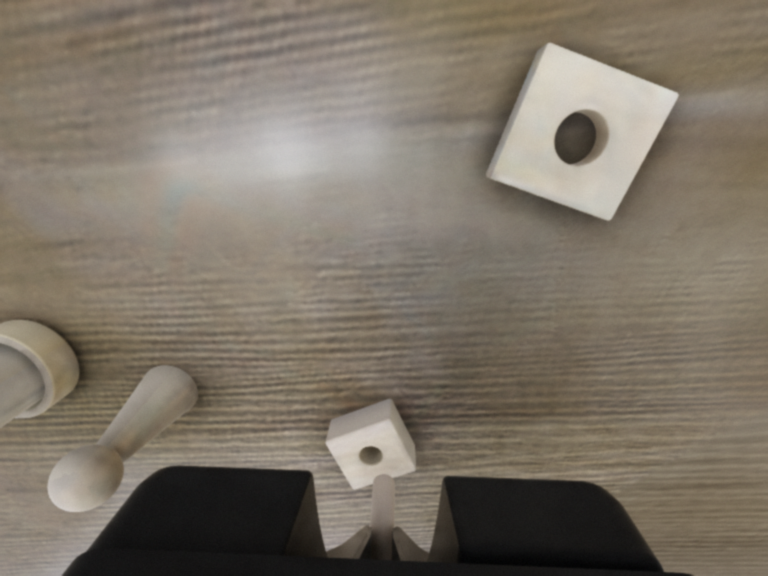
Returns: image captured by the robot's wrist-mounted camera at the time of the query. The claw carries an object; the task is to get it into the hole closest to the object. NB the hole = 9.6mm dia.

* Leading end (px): (383, 481)
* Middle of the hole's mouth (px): (370, 456)
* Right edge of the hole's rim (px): (382, 457)
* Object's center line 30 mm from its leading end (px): (380, 553)
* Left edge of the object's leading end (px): (373, 481)
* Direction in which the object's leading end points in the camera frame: [0.04, -0.35, 0.94]
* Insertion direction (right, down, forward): [0.04, -0.33, 0.94]
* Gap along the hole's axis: 8 mm
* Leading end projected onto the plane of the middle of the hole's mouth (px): (384, 466)

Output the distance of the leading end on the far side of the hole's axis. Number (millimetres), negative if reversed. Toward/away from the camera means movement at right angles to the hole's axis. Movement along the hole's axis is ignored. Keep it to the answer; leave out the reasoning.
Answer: 5

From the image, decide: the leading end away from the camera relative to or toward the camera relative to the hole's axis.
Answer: Away

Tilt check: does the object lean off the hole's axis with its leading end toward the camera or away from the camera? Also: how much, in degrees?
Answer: Toward, 1.0°
